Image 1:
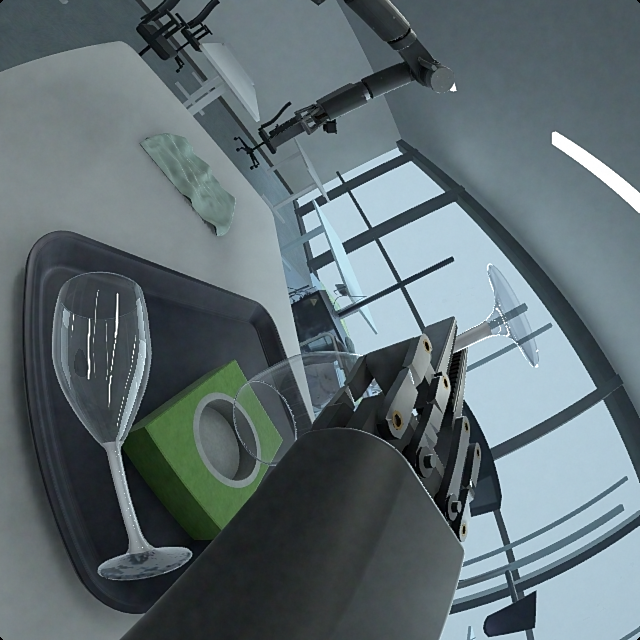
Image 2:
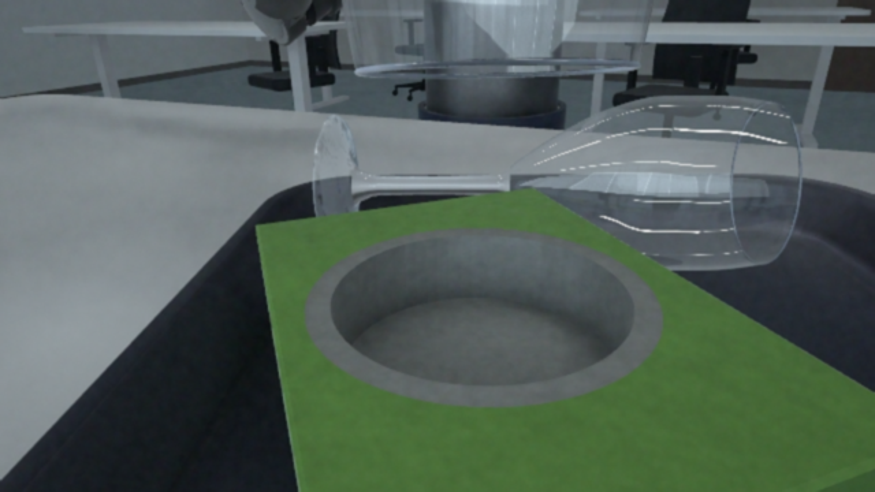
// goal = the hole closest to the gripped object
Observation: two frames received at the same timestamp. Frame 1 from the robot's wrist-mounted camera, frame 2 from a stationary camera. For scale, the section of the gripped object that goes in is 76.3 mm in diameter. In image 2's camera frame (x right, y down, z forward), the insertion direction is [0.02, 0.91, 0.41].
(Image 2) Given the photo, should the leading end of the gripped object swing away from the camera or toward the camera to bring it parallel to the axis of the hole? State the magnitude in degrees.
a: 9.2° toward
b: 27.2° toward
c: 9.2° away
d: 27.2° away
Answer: c
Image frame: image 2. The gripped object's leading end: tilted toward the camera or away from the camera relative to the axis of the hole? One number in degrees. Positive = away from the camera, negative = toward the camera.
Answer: -9.2
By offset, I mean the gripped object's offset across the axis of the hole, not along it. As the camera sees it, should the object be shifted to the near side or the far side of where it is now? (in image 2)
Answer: the near side
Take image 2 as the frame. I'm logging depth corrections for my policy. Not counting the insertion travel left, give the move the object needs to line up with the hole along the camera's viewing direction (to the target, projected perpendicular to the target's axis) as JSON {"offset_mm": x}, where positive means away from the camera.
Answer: {"offset_mm": -17.5}
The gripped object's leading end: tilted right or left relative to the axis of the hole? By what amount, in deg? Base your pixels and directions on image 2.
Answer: 0.6° right
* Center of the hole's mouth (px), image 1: (230, 439)
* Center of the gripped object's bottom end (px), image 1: (266, 422)
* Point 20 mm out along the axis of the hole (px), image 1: (246, 433)
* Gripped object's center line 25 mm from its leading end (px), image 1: (290, 413)
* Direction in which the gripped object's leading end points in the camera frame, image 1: [-0.81, 0.44, 0.40]
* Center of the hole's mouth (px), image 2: (479, 292)
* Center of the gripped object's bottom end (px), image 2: (494, 74)
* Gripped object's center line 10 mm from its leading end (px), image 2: (494, 32)
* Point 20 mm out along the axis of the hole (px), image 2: (480, 223)
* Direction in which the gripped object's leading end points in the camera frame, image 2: [0.01, 0.97, 0.26]
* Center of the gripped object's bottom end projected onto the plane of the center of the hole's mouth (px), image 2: (489, 264)
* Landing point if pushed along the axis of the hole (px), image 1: (217, 438)
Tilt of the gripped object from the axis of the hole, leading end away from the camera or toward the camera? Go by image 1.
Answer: Away
